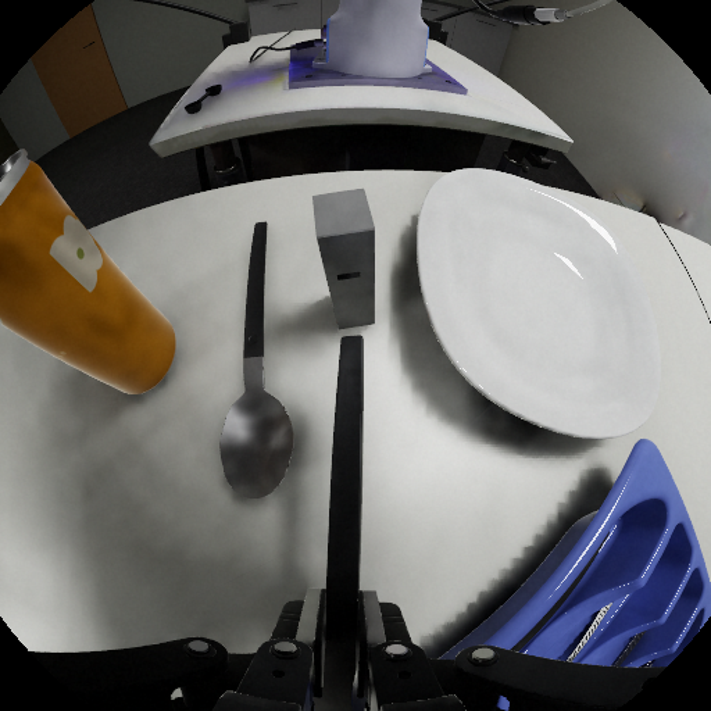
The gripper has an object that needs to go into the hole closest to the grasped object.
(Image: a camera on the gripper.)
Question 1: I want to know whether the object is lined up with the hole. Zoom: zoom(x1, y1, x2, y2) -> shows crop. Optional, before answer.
zoom(230, 190, 440, 400)
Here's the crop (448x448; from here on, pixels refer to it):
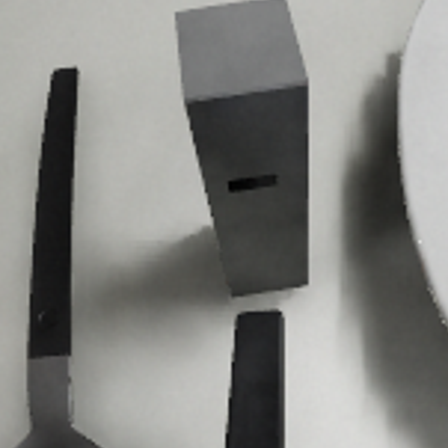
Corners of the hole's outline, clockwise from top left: [227, 181], [276, 173], [277, 185], [229, 192]
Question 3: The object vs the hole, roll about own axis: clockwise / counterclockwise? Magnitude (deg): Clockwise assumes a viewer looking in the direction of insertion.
Unclear from this view: somewhere between 3.0 deg counterclockwise and 31.0 deg counterclockwise. I'd look again from closer, or from another side.
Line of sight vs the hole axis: 54.4 deg
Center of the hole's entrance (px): [252, 183]
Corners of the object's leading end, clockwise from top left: [235, 309], [282, 306], [285, 313], [240, 316]
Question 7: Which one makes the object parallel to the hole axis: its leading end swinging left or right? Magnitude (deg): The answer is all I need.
Left, 10.4 deg
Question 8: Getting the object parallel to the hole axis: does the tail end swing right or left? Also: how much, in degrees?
Right, 10.4 deg
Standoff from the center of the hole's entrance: 32 mm
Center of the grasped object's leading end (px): [260, 311]
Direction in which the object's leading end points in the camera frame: [0.04, -0.92, 0.38]
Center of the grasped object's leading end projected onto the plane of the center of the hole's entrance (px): [238, 167]
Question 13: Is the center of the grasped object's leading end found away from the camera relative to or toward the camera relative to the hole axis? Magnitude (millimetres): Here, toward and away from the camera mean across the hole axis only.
Toward, 6 mm
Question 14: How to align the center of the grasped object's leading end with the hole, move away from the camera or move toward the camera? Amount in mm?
Away, 6 mm
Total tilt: 10.7 deg
